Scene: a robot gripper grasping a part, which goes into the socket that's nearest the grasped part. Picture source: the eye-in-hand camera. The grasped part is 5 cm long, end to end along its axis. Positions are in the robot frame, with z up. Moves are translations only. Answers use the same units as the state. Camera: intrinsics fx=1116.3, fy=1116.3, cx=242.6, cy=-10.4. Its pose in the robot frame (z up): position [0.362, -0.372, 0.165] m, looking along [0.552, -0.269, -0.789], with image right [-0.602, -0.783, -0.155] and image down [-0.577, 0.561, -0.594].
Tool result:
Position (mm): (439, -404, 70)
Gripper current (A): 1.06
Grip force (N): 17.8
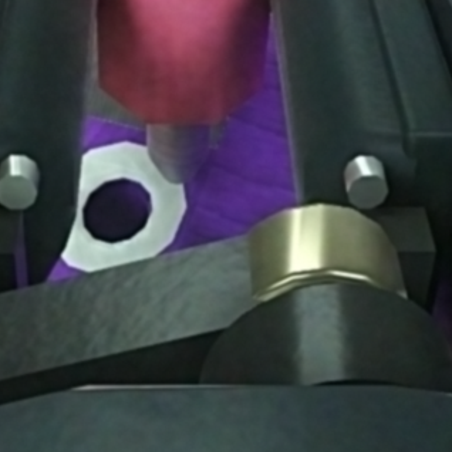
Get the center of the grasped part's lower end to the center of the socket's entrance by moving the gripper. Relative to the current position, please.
(4, 9, -5)

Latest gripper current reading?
1.06 A

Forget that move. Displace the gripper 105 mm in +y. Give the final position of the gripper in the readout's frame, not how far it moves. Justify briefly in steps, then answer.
Now at (439, -404, 70)
Move by (0, 105, 0)
x: 439 + 0 = 439
y: -404 + 105 = -299
z: 70 + 0 = 70
Answer: (439, -299, 70)
